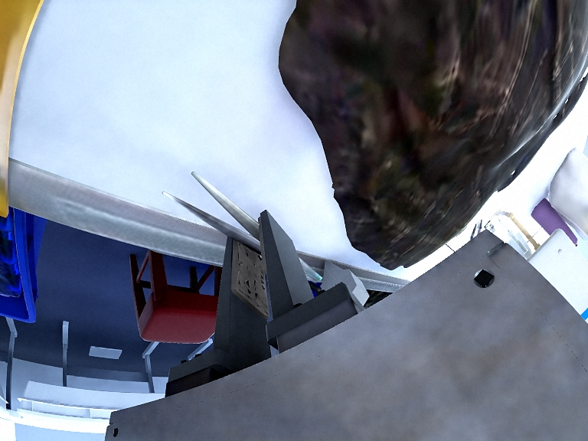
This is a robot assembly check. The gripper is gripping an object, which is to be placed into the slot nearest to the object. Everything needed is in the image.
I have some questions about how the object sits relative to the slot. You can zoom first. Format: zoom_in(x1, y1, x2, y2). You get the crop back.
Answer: zoom_in(290, 220, 390, 320)
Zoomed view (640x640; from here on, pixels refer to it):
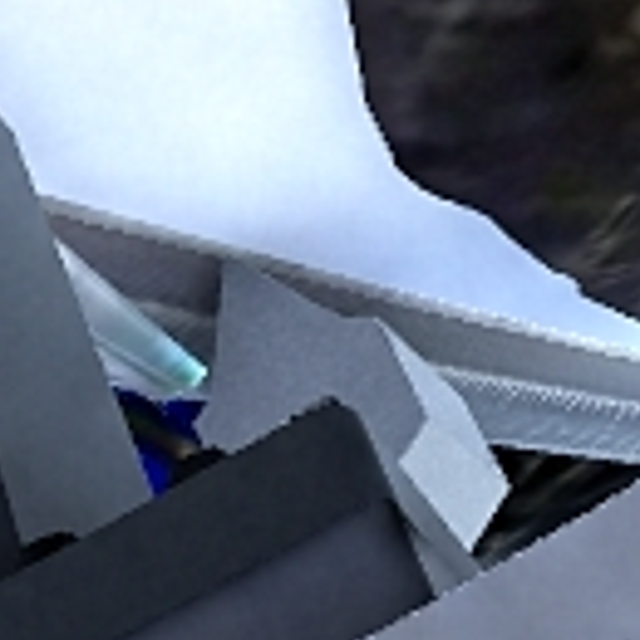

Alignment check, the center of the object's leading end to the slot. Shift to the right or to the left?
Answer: right

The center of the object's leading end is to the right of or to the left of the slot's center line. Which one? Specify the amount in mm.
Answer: left, 8 mm
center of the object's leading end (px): (182, 387)
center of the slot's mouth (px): (307, 421)
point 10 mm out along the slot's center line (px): (280, 402)
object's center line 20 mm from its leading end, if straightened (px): (112, 340)
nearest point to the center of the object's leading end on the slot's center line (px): (239, 372)
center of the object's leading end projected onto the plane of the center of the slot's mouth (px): (254, 434)
